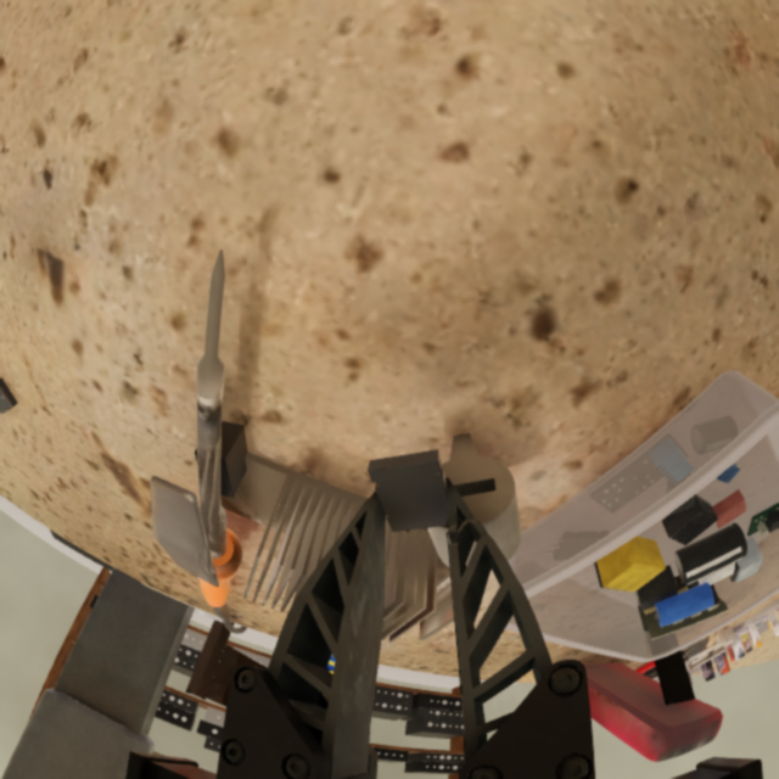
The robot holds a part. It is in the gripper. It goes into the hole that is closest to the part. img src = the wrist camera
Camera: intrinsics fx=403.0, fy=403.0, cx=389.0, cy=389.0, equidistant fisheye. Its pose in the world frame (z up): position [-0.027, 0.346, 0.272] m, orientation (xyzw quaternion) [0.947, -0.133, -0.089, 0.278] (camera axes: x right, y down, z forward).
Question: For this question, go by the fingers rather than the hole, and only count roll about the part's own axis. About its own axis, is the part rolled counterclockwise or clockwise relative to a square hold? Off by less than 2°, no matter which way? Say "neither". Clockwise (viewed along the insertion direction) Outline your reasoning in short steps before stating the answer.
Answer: Across its leading end, its midline runs from [404, 531] to [445, 526]
Square in the fingers, that would run from [404, 531] to [445, 526]
So it's rolled about 0°
Answer: neither
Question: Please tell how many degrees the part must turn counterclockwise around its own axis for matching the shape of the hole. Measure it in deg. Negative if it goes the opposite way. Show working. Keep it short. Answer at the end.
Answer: Across its leading end, its midline runs from [404, 531] to [445, 526]
Matched to the hole, that would run from [404, 531] to [445, 527]
So it's rolled about 1° counterclockwise
Answer: -1
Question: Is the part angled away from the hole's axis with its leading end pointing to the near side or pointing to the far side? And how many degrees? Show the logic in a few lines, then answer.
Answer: Leading end at [425, 529]
20 mm back along its center line: [410, 482]
If it were straight, that would be at [407, 487]
The difference has a component of 4.1 px to the far side
At about 2.47 px/mm, that's 4.1 / 2.47 = 1.7 mm
Its back end leans asin(1.7 / 20) = 5° that way, so its leading end points to the near side
Answer: near side, 5°
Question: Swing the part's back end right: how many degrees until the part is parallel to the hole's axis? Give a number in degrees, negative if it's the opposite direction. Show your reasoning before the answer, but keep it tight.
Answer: Leading end at [425, 529]
20 mm back along its center line: [410, 482]
If it were straight, that would be at [407, 487]
The difference has a component of 3.5 px right
At about 3.57 px/mm, that's 3.5 / 3.57 = 1.0 mm
Its back end leans asin(1.0 / 20) = 3° that way, so its leading end points left
Answer: -3
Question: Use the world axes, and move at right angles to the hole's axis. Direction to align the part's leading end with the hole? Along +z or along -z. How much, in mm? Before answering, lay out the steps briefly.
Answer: Move right ≈ 16.3 mm, along [0.97, 0.00, -0.24]
Move to the far side ≈ 11.2 mm, along [-0.24, 0.00, -0.97]
z: 16.3 × -0.24 + 11.2 × -0.97 = -14.8 mm
Answer: -z, 14.8 mm
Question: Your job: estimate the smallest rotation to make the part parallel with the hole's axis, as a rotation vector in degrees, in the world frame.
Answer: [5, 0, 2]
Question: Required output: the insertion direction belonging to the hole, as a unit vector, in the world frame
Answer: [0.00, -1.00, 0.00]
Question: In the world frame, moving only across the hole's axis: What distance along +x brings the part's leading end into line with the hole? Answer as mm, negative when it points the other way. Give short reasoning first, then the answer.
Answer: Move right ≈ 16.3 mm, along [0.97, 0.00, -0.24]
Move to the far side ≈ 11.2 mm, along [-0.24, 0.00, -0.97]
x: 16.3 × 0.97 + 11.2 × -0.24 = 13.1 mm
Answer: 13.1
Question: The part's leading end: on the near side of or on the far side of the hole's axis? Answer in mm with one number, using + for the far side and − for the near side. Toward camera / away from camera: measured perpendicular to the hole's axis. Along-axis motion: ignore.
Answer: -11.2
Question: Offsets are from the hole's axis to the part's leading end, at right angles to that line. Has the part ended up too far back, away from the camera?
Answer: No
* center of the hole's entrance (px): [465, 489]
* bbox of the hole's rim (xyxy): [435, 478, 496, 500]
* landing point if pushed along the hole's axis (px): [425, 530]
